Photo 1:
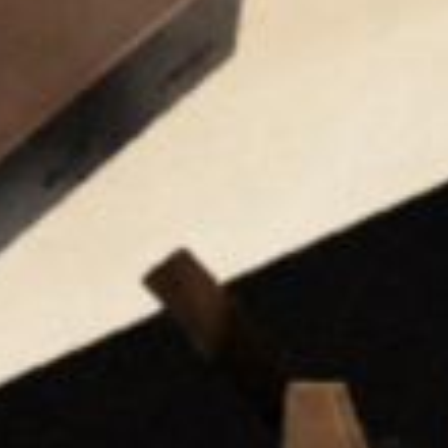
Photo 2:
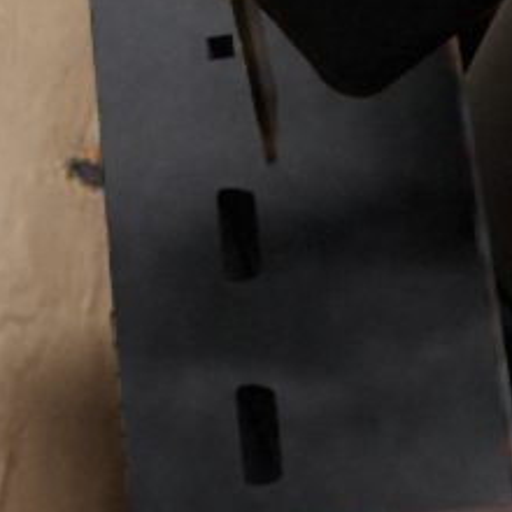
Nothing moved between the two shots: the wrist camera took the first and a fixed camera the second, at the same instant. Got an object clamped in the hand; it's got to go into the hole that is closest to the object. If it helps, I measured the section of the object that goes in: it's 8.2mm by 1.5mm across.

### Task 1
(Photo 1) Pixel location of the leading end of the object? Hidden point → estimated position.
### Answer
[160, 260]

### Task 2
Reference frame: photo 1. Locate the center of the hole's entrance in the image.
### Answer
[72, 162]

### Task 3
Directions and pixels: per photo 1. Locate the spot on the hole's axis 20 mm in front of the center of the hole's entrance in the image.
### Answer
[166, 265]

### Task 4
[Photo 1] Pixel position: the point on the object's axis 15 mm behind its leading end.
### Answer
[235, 342]

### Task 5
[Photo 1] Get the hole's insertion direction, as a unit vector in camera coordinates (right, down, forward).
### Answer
[-0.67, -0.72, 0.18]

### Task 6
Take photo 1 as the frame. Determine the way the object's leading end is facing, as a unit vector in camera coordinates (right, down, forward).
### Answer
[-0.66, -0.71, 0.24]

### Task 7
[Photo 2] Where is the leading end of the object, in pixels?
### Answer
[272, 130]

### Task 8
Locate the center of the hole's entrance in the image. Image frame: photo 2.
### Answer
[239, 233]

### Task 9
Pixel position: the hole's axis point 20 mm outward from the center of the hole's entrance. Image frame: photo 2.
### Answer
[205, 151]

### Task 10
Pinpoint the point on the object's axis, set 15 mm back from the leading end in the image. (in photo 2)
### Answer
[258, 57]

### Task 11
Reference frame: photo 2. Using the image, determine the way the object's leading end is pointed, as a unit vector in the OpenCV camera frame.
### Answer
[0.13, 0.40, 0.91]

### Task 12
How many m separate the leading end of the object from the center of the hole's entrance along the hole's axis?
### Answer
0.0199 m

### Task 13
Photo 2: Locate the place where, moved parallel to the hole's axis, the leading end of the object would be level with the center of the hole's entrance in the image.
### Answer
[301, 214]

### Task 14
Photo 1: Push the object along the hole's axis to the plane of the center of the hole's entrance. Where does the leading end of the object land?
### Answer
[63, 154]

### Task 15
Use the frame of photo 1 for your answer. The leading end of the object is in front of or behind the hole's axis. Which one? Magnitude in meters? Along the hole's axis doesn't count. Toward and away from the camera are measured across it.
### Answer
0.0067 m in front

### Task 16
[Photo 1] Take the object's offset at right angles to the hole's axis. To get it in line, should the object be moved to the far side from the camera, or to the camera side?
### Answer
To the far side from the camera, 6.7 mm.

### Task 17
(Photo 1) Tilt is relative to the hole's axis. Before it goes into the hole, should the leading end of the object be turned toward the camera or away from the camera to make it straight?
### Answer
toward

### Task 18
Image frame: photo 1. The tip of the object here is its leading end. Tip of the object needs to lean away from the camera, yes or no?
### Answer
No

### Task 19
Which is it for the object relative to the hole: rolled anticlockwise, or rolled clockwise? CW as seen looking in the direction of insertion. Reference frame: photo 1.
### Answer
clockwise

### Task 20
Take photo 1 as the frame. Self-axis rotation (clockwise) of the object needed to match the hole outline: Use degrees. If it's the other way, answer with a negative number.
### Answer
-6

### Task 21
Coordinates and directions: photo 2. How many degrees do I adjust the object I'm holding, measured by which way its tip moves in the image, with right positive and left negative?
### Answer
4°
